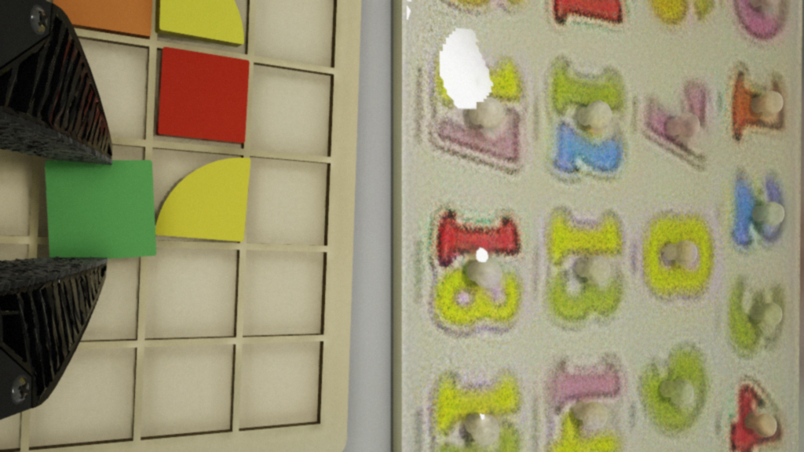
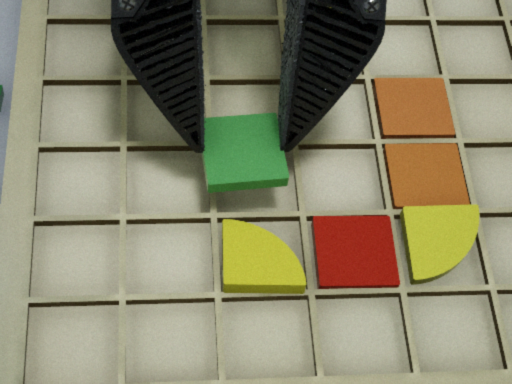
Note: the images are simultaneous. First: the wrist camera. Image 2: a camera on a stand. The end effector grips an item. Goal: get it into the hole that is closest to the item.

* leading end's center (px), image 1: x=101, y=209
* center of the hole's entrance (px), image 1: x=93, y=190
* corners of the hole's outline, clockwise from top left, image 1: x=41, y=137, x=146, y=146, x=141, y=240, x=36, y=237
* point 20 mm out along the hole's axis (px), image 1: x=98, y=187
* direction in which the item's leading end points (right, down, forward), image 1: [-0.47, -0.01, 0.88]
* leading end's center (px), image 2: x=242, y=155
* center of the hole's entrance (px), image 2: x=255, y=177
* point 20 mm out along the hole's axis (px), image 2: x=260, y=143
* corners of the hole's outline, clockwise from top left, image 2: x=212, y=144, x=292, y=144, x=299, y=211, x=216, y=212
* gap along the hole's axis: 15 mm
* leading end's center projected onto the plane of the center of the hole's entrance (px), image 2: x=239, y=180
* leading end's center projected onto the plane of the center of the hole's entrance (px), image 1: x=97, y=210

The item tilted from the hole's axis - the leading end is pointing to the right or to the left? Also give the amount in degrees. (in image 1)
left, 1 deg

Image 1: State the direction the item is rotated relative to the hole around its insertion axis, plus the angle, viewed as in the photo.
counterclockwise, 5°

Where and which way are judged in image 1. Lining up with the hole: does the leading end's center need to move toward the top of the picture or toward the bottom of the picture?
up

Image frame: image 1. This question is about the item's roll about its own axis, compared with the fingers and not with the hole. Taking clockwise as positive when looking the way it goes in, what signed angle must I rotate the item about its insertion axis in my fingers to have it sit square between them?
5°

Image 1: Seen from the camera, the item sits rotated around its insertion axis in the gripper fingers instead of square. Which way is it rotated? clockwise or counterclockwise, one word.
counterclockwise

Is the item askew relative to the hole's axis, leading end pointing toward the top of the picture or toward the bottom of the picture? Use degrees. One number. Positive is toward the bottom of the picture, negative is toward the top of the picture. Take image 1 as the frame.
0

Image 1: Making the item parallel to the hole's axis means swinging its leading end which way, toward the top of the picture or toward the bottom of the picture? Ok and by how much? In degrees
0 deg
